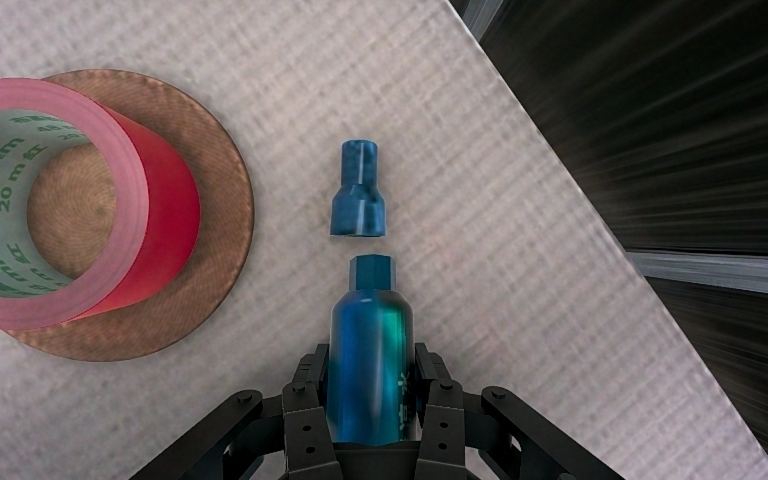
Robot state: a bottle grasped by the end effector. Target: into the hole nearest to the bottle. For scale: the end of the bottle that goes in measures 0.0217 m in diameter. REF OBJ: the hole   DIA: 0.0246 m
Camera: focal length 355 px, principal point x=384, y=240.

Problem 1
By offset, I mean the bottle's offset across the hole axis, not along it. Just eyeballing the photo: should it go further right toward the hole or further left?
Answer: It should go further left.
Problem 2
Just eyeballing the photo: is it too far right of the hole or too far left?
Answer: It's too far right.
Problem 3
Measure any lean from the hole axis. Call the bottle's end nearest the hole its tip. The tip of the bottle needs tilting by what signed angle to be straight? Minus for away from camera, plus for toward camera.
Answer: +19.7°
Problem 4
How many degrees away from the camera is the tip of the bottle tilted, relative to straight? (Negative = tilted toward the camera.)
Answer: 19.7°
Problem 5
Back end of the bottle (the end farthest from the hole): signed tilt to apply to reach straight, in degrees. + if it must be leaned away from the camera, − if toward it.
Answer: 19.7°
